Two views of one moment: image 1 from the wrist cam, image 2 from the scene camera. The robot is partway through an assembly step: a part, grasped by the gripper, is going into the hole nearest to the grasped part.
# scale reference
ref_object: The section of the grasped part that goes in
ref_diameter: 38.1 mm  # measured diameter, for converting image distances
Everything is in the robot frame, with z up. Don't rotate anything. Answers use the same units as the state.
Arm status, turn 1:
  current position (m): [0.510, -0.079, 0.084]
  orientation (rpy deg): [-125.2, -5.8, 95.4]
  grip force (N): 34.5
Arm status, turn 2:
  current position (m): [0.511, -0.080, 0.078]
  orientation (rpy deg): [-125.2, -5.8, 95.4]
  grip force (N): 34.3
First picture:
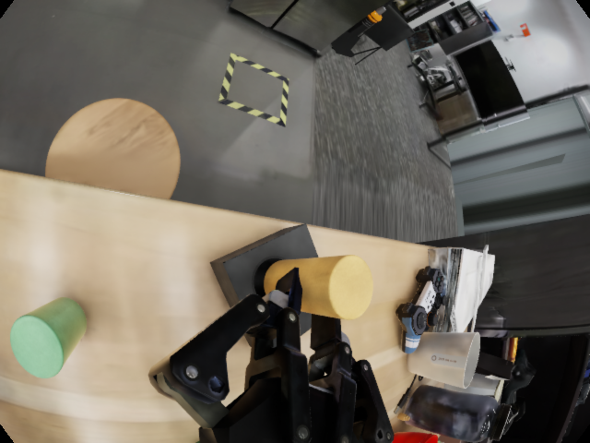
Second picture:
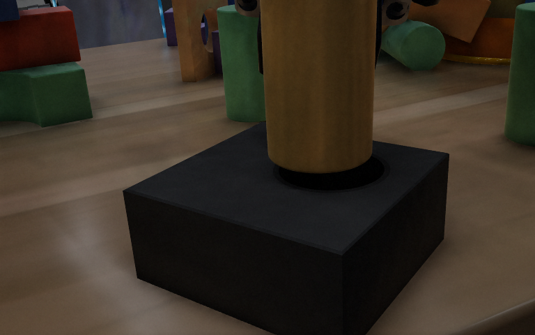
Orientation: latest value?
[-125.2, -5.8, 95.4]
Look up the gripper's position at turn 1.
[0.510, -0.079, 0.084]
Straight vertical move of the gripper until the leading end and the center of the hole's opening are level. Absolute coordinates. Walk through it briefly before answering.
Now at [0.511, -0.080, 0.078]
Move by [0.000, 0.000, -0.007]
x: 0.511 + 0.000 = 0.511
y: -0.080 + 0.000 = -0.080
z: 0.078 - 0.007 = 0.071
So: [0.511, -0.080, 0.071]
